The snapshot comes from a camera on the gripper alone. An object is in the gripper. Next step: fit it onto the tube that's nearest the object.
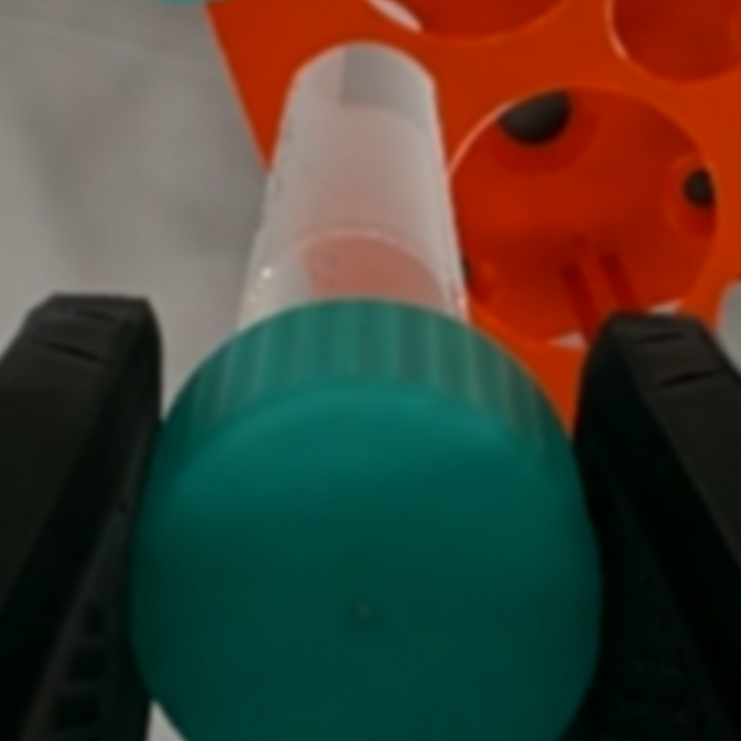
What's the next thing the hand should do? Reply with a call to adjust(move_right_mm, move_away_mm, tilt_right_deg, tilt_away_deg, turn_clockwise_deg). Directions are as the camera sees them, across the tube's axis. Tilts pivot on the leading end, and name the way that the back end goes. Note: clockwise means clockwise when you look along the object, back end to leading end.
adjust(-0.7, 5.7, 0, 0, 0)
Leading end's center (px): [363, 501]
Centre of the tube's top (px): [353, 331]
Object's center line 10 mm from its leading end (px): [362, 607]
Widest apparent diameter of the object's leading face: 437 px
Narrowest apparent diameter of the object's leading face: 403 px
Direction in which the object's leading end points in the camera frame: [0.08, -0.16, 0.98]
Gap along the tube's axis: 38.1 mm
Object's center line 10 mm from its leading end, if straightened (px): [362, 607]
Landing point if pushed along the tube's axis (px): [363, 256]
